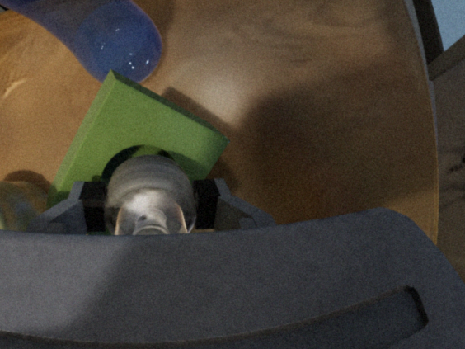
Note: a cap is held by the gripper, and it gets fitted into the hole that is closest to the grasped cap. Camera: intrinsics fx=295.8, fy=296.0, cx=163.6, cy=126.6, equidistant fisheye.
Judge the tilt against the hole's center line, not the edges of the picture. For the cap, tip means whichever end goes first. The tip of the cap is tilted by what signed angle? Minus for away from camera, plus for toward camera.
-4°
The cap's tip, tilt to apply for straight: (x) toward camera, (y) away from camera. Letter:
x
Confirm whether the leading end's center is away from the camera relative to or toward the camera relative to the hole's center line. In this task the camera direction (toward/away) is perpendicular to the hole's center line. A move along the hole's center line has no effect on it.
toward
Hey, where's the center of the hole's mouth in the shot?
[140, 181]
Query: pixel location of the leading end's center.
[149, 190]
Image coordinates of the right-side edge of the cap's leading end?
[188, 179]
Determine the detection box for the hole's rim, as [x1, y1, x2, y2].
[100, 144, 178, 213]
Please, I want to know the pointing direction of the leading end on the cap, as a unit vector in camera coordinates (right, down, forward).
[-0.06, -0.35, 0.93]
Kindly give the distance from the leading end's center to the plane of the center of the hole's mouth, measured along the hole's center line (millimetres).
13 mm
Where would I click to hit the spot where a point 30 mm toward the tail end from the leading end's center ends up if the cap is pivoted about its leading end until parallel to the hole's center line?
[165, 229]
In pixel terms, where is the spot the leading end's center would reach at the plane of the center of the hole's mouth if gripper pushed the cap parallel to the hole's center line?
[144, 177]
